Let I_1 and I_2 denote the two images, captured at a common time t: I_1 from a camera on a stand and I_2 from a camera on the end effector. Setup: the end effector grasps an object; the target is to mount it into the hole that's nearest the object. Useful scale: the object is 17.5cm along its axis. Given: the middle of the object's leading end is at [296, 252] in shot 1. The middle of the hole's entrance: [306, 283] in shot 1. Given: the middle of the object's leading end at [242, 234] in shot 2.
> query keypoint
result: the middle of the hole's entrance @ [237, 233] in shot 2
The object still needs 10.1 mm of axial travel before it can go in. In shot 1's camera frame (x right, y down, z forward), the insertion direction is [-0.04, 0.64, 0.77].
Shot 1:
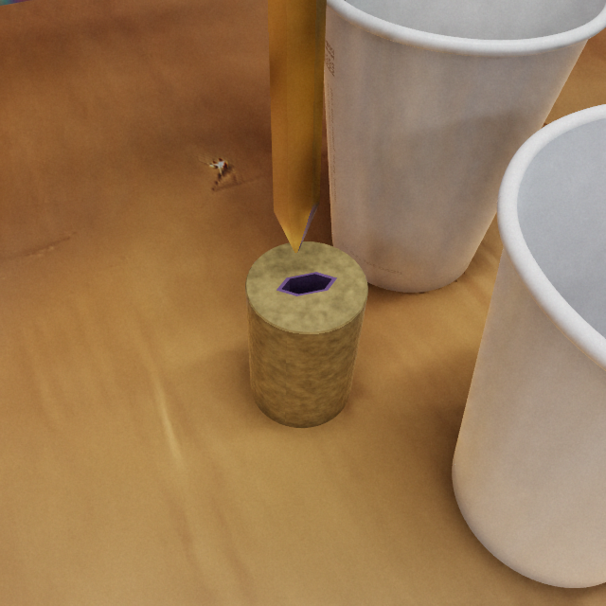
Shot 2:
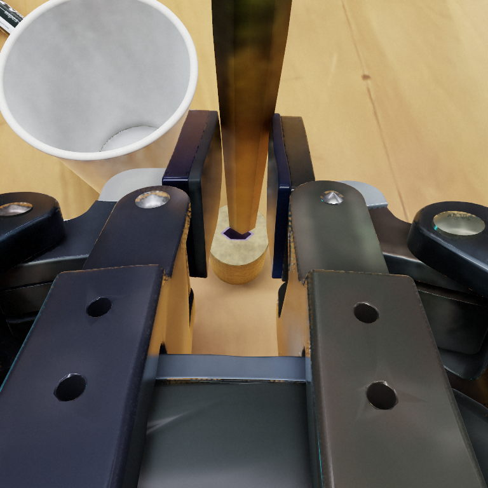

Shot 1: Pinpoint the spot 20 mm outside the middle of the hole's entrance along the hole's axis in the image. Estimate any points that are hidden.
[310, 232]
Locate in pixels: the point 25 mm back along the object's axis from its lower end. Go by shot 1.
[296, 174]
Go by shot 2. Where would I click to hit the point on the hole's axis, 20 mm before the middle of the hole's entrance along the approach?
[237, 221]
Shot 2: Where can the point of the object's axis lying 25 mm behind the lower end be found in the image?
[242, 222]
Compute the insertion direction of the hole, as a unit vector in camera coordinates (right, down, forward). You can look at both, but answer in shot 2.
[-0.02, 0.28, 0.96]
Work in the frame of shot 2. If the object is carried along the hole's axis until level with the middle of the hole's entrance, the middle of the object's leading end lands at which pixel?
[241, 239]
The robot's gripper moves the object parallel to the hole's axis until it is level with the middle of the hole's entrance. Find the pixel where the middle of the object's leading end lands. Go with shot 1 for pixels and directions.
[295, 277]
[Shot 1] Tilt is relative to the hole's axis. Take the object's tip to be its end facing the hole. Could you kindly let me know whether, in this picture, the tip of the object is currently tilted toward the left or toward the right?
The tip is tilted toward the right.
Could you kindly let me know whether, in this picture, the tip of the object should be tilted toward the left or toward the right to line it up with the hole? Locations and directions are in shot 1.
The tip should be tilted toward the left.
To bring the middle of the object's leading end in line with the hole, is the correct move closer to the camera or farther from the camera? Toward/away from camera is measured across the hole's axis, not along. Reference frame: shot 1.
closer
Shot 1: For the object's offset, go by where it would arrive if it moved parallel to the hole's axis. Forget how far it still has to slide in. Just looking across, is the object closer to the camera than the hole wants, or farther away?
farther away
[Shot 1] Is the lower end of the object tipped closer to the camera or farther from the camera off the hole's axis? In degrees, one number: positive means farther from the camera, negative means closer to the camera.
-5
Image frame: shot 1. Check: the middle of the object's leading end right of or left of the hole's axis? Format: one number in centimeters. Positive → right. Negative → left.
-0.3
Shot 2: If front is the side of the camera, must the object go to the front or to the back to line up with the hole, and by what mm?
To the back, 3 mm.
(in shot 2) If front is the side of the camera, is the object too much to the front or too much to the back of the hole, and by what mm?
Too much to the front, 3 mm.
